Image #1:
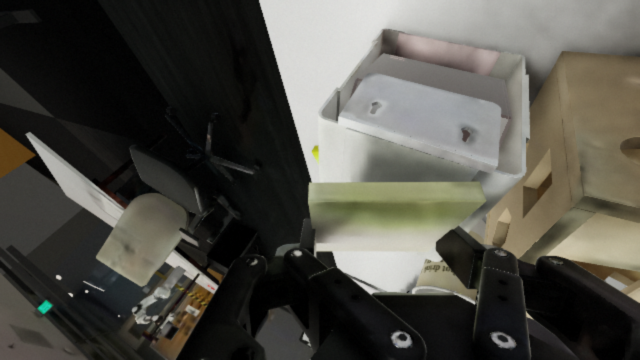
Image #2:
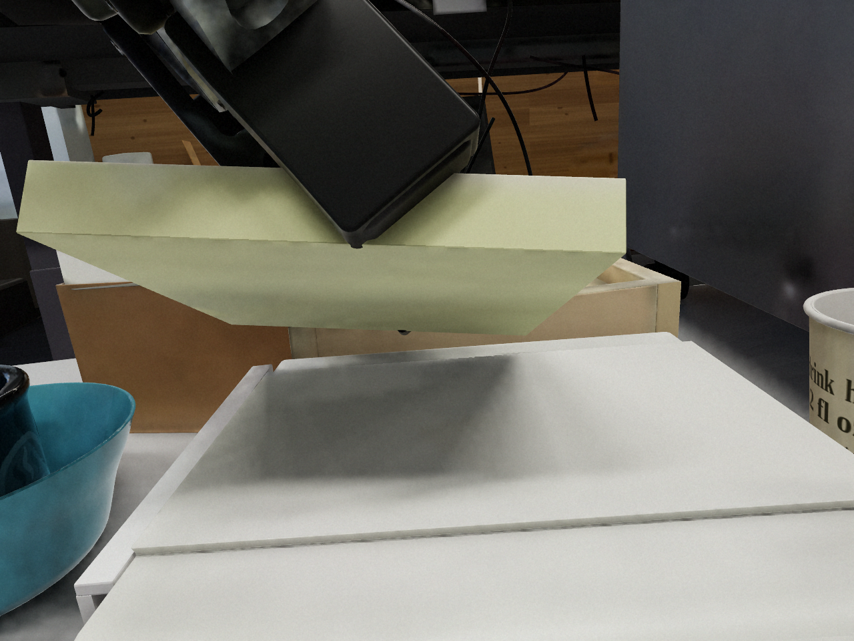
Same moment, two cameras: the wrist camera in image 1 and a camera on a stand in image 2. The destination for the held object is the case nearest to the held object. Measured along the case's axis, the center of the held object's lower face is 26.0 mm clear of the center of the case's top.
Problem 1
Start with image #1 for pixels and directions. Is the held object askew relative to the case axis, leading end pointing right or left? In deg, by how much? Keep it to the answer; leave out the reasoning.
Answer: left, 24.8 degrees
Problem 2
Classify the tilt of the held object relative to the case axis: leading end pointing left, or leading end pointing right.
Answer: left
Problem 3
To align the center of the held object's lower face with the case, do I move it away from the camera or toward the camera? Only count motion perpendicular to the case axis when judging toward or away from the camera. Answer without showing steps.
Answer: away
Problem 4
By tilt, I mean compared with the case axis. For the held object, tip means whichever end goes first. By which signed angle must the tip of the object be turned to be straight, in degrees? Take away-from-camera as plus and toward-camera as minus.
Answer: +6.6°
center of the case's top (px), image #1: (391, 204)
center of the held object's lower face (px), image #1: (379, 215)
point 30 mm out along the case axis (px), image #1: (378, 240)
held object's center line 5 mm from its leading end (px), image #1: (380, 223)
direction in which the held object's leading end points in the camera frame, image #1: [0.01, -0.85, 0.52]
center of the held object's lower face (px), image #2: (358, 301)
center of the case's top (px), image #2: (476, 409)
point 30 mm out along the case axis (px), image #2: (469, 269)
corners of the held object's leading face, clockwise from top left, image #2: (13, 232), (626, 253), (526, 335), (231, 324)
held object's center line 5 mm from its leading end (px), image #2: (359, 276)
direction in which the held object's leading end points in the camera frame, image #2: [-0.04, 0.99, -0.16]
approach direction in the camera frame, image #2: [0.07, 0.96, 0.27]
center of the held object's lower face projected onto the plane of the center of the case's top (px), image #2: (371, 425)
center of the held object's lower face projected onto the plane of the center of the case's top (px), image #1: (392, 183)
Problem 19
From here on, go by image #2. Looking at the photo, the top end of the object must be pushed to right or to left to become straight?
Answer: left
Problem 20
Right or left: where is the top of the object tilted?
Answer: right
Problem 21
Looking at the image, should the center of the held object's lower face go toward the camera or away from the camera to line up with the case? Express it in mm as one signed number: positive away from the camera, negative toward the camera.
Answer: 4
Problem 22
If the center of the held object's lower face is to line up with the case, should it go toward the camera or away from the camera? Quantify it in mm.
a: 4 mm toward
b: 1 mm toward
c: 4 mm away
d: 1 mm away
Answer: c
